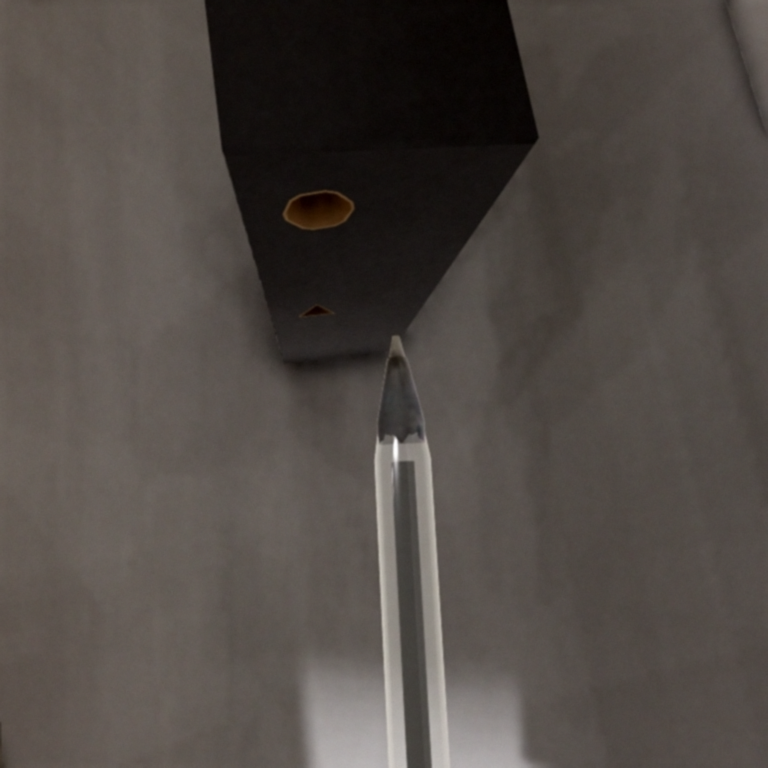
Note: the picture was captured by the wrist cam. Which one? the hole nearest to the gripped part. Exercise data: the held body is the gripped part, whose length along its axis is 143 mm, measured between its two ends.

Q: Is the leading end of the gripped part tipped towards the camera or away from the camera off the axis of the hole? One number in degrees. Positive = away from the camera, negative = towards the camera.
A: -1
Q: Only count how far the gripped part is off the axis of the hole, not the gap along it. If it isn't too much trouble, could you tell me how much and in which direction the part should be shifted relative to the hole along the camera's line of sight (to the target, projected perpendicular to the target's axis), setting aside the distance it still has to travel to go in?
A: 3 mm toward the camera
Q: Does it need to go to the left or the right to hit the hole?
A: left
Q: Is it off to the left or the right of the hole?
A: right
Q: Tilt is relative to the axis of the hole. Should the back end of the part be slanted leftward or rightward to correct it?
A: It should be slanted rightward.
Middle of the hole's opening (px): (318, 211)
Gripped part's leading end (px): (395, 336)
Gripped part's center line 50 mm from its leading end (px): (416, 720)
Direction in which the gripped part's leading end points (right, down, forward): [-0.05, -0.99, 0.13]
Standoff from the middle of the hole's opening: 0.019 m
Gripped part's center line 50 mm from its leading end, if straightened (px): (460, 720)
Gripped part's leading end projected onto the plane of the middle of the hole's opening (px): (375, 213)
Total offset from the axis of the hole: 0.008 m
